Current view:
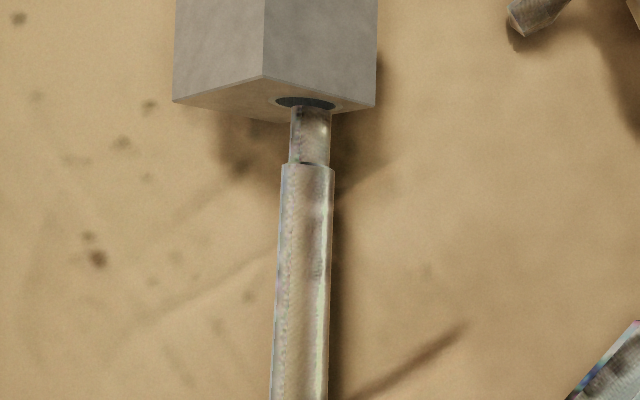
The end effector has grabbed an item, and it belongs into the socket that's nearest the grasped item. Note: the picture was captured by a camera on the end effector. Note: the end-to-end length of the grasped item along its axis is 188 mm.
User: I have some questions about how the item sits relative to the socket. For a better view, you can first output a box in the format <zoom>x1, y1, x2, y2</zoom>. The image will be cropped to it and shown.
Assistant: <zoom>200, 80, 490, 370</zoom>
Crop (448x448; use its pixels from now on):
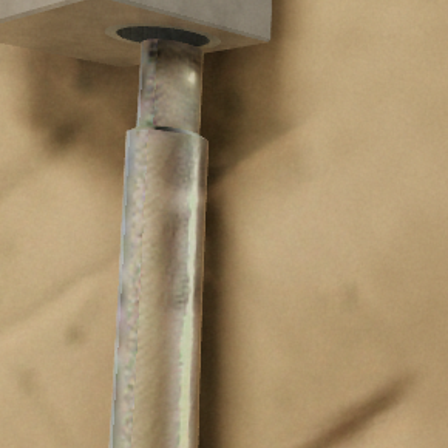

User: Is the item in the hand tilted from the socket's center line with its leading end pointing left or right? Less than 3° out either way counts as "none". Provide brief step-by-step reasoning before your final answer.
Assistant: Leading end at (172, 46)
50 mm back along its center line: (159, 328)
If it were straight, that would be at (163, 327)
The difference has a component of 3.8 px left
At about 5.69 px/mm, that's 3.8 / 5.69 = 0.7 mm
Its back end leans asin(0.7 / 50) = 1° that way, so its leading end points right
=> none

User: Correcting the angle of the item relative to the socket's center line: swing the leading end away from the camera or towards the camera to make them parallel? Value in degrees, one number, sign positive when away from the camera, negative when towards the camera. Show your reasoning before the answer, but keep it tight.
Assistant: If it were straight, the item would be seen about 78° from end-on
It's seen about 77° from end-on
Its back end leans 78 - 77 = 1° towards the camera, so its leading end points away from the camera
=> -1

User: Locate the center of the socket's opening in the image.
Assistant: (163, 37)

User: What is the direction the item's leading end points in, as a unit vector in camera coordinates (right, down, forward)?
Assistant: [0.04, -1.00, 0.06]

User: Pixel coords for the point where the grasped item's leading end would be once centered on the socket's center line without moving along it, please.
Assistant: (163, 46)

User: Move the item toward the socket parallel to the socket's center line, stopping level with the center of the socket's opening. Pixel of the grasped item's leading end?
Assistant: (173, 37)
